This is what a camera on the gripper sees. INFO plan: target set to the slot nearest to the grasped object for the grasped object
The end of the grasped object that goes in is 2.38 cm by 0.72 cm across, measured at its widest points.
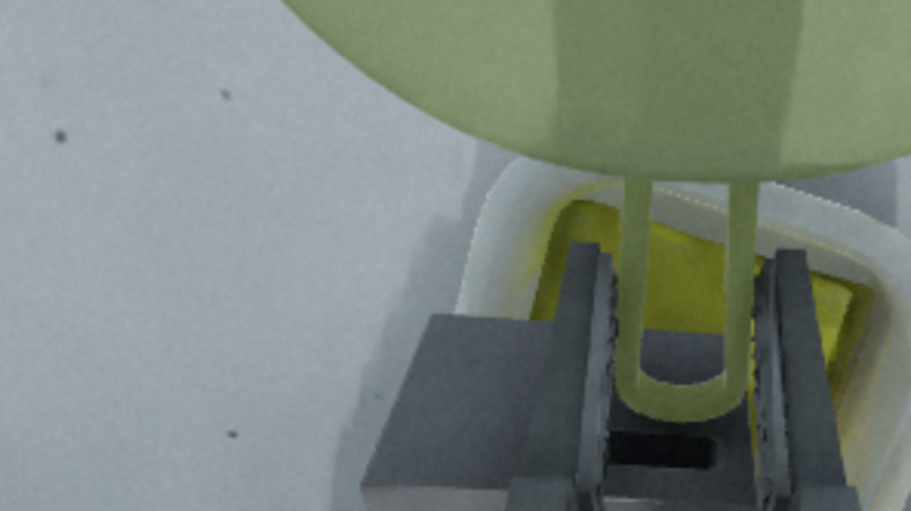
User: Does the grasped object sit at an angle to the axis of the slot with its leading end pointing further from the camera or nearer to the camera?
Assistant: further

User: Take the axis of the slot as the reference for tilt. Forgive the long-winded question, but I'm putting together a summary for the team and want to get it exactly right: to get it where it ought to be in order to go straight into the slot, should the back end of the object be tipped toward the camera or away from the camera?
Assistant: Away

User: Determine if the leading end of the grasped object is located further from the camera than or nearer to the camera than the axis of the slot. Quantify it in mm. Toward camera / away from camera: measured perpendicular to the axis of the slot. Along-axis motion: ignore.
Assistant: further, 9 mm

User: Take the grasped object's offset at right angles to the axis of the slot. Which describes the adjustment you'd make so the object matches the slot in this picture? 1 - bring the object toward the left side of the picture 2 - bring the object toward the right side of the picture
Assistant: 1

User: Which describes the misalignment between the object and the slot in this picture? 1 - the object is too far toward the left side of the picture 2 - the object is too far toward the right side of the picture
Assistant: 2

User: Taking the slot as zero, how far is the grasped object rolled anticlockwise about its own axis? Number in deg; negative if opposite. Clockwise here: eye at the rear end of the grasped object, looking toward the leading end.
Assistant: -1
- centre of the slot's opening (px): [649, 449]
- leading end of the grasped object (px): [680, 410]
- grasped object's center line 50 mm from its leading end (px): [689, 184]
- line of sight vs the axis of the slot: 42°
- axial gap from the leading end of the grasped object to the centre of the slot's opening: 2 mm
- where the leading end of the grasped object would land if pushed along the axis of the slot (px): [679, 417]
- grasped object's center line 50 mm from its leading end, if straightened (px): [713, 167]
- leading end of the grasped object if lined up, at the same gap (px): [649, 442]
